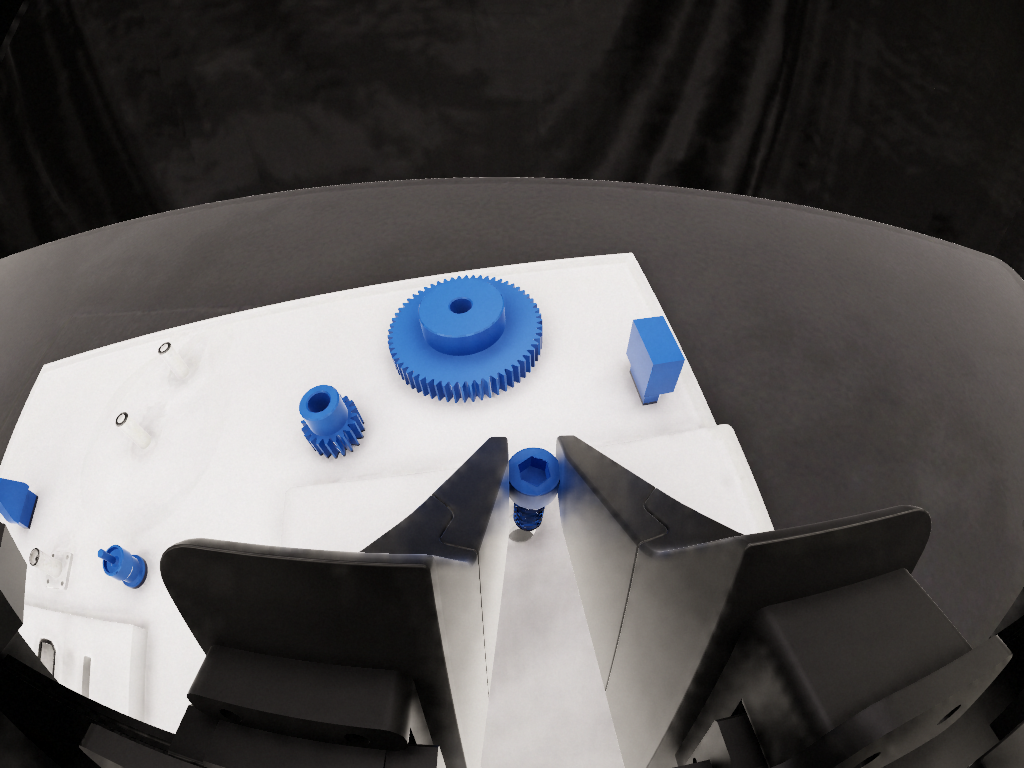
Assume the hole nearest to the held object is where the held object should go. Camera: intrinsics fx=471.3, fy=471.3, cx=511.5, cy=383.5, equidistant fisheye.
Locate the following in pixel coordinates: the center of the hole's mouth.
(519, 527)

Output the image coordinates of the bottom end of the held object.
(527, 517)

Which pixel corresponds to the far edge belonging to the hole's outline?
(518, 512)

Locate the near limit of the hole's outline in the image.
(520, 541)

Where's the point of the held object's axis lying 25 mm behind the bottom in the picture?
(533, 476)

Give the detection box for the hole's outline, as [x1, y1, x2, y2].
[504, 512, 535, 541]

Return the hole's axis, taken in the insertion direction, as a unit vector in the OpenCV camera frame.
[0.05, 0.61, 0.79]

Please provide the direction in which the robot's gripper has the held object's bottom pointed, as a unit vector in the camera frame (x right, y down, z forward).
[-0.02, 0.62, 0.78]

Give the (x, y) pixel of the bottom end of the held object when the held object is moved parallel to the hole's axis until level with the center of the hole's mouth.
(528, 526)

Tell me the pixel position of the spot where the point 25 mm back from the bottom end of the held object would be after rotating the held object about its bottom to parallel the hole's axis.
(526, 477)
